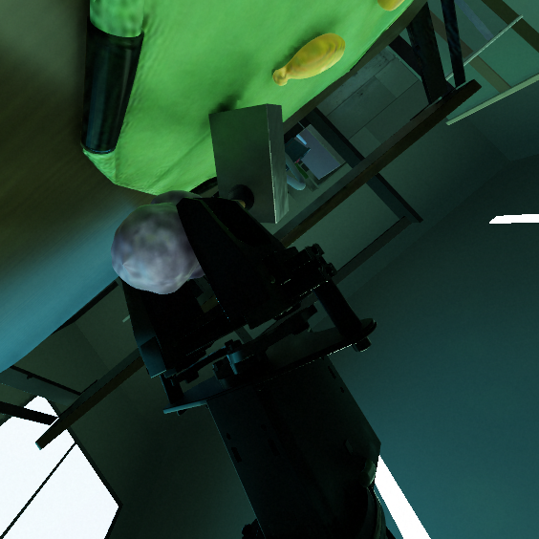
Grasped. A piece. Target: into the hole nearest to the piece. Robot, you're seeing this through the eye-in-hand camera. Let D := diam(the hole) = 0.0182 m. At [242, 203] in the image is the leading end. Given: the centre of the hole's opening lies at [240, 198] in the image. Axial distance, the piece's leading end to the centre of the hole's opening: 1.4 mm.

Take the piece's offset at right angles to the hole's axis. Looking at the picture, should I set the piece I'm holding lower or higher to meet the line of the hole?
higher

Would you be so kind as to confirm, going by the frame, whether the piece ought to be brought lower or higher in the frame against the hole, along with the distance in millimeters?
Higher, 3 mm

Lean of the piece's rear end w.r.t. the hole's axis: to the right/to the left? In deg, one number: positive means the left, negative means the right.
2

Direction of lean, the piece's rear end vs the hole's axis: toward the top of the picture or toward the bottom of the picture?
up

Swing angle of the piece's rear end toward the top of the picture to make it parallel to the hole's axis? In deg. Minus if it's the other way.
-2
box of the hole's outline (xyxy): [228, 184, 254, 212]
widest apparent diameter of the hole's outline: 29 px
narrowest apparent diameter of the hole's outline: 25 px
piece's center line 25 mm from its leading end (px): [222, 213]
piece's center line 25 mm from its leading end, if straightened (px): [223, 216]
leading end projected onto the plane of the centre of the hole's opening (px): [243, 203]
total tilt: 3°
